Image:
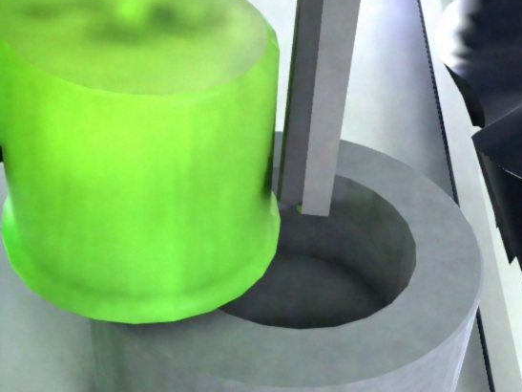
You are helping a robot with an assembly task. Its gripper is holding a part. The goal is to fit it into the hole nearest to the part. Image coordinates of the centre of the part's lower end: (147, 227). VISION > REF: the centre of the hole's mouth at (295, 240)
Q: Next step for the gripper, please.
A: Tilt the part's top 2° left and 4° farther from the camera, pivoting on its leading end. Shift the part 0.0212 m right and 0.0022 m farther from the camera. Then push it straight in.
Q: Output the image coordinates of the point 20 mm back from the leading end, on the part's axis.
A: (149, 117)
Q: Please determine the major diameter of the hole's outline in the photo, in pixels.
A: 252
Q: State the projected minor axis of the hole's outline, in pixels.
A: 161
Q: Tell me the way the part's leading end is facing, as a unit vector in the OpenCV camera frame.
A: [-0.25, 0.73, 0.64]
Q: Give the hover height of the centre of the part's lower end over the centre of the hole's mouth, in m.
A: 0.0035
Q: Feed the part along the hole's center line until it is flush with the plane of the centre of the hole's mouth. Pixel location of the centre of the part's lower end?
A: (147, 246)
